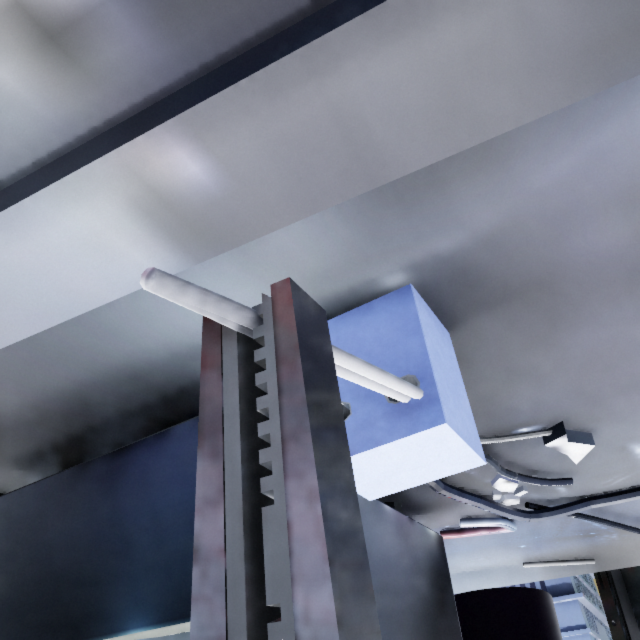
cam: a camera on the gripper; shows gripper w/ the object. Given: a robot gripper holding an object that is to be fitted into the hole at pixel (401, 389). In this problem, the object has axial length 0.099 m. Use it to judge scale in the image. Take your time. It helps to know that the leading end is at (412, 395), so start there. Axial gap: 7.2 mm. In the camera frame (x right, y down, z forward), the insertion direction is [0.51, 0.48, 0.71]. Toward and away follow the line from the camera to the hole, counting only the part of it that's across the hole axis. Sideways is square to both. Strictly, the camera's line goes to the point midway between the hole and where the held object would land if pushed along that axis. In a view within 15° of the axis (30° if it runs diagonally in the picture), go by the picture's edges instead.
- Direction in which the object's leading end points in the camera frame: [0.47, 0.26, 0.84]
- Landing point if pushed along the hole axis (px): (423, 406)
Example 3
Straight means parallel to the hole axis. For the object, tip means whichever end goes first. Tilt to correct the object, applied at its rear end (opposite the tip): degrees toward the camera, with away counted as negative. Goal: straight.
-13°
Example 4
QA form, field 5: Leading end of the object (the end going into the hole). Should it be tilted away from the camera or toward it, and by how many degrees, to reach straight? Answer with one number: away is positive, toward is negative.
-13°
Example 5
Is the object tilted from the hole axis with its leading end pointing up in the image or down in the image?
Up
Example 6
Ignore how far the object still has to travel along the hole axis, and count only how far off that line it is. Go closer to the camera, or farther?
Farther.
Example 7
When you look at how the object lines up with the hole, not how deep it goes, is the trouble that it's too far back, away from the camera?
No
